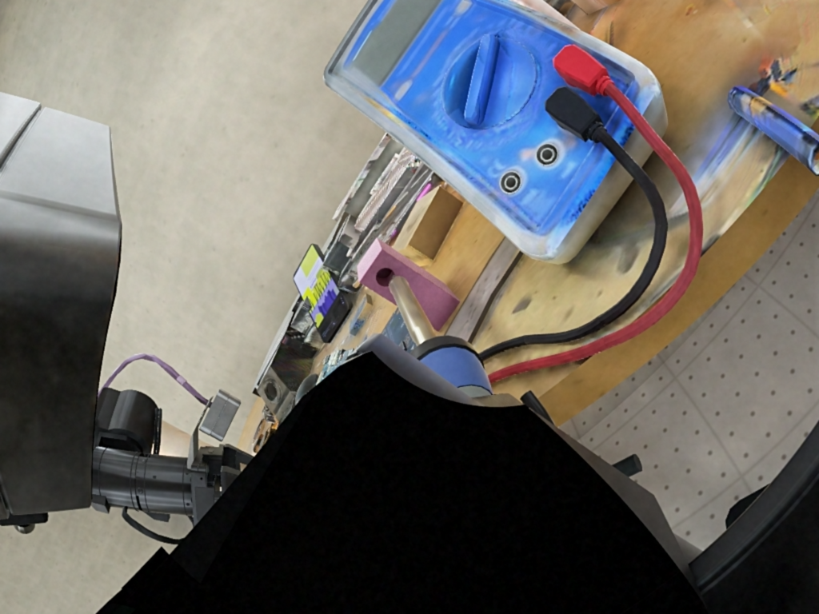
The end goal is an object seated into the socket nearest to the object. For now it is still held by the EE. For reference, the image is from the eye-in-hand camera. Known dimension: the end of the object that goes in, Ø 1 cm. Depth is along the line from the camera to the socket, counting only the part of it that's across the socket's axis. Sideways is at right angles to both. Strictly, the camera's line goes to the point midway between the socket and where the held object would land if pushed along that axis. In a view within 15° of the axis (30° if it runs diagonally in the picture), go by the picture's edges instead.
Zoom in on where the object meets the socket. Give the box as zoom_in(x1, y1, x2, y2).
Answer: zoom_in(330, 210, 430, 310)
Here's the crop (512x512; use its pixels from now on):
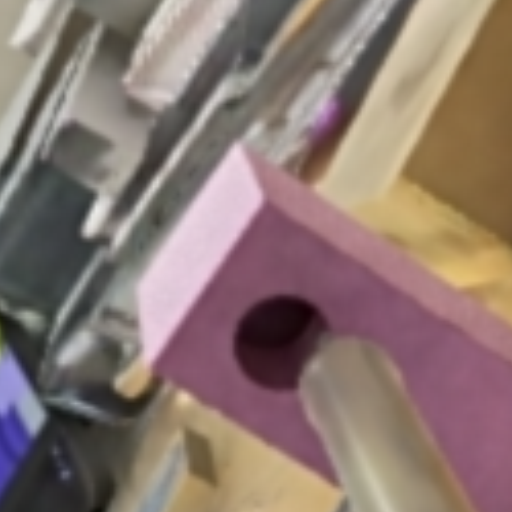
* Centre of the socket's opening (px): (283, 343)
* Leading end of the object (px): (322, 333)
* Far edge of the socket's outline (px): (301, 387)
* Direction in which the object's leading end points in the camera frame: [-0.19, -0.38, 0.90]
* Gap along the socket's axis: 2.5 mm
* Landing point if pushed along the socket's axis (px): (320, 328)
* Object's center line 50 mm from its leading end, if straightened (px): (390, 483)
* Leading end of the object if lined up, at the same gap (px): (285, 349)
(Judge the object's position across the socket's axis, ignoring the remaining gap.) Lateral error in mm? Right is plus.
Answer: 4.5 mm
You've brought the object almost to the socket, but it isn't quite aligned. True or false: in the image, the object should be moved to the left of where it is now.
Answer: True
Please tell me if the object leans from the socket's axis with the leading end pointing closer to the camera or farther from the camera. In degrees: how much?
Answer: Closer, 4°
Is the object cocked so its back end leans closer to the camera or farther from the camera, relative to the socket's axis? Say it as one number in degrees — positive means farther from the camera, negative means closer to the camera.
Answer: +4
